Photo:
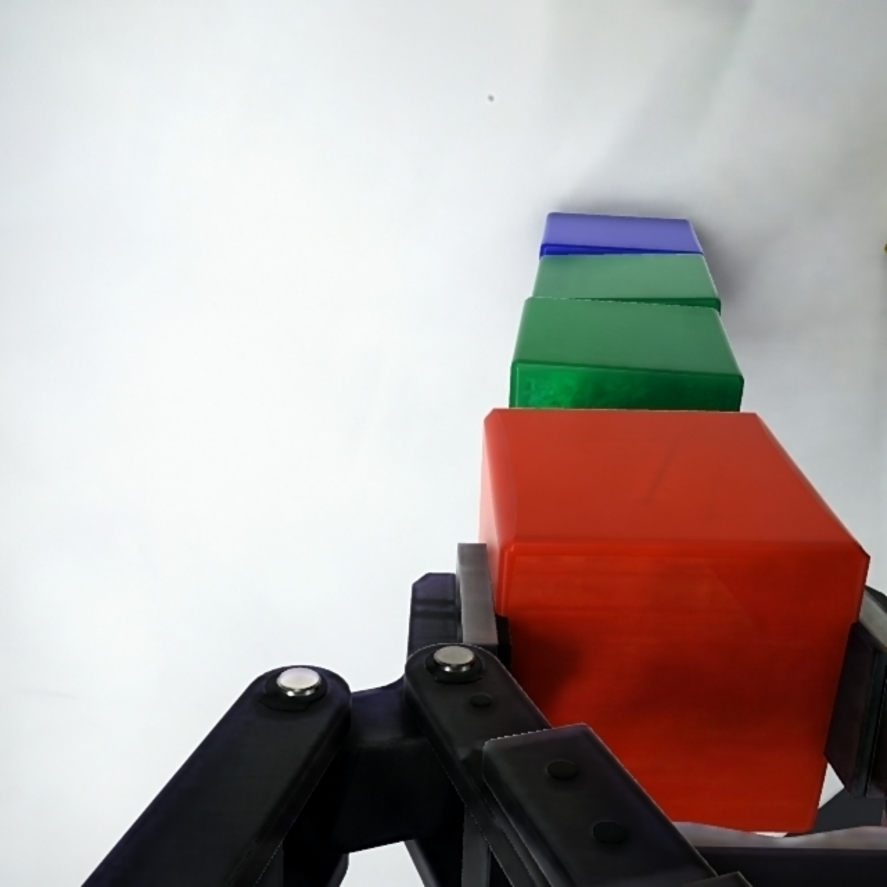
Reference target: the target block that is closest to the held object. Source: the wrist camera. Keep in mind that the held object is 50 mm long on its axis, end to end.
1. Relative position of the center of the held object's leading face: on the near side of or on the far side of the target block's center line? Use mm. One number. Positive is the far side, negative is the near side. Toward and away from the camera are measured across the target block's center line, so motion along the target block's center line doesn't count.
-5.9
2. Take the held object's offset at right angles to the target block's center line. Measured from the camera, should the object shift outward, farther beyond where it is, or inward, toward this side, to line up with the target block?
Outward
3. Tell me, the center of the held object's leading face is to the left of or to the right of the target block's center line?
Left
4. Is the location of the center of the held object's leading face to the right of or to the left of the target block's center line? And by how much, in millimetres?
1.6 mm left
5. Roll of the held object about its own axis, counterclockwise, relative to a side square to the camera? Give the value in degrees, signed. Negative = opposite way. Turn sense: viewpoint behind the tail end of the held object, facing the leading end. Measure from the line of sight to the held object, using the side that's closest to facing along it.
-22
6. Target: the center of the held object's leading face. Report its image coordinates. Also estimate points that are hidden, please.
[611, 530]
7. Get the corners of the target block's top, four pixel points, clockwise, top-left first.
[511, 361], [747, 376], [715, 580], [501, 561]
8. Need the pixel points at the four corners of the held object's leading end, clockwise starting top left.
[483, 404], [763, 409], [726, 644], [474, 640]
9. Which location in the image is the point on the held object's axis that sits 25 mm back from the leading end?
[636, 602]
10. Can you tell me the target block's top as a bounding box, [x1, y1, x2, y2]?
[501, 361, 747, 580]
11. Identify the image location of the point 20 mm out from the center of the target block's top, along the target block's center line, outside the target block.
[619, 517]
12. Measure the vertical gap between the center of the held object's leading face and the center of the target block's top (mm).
35.9
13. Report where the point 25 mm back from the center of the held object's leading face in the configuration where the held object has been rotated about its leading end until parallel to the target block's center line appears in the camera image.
[614, 605]
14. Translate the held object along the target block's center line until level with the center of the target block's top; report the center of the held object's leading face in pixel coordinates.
[608, 450]
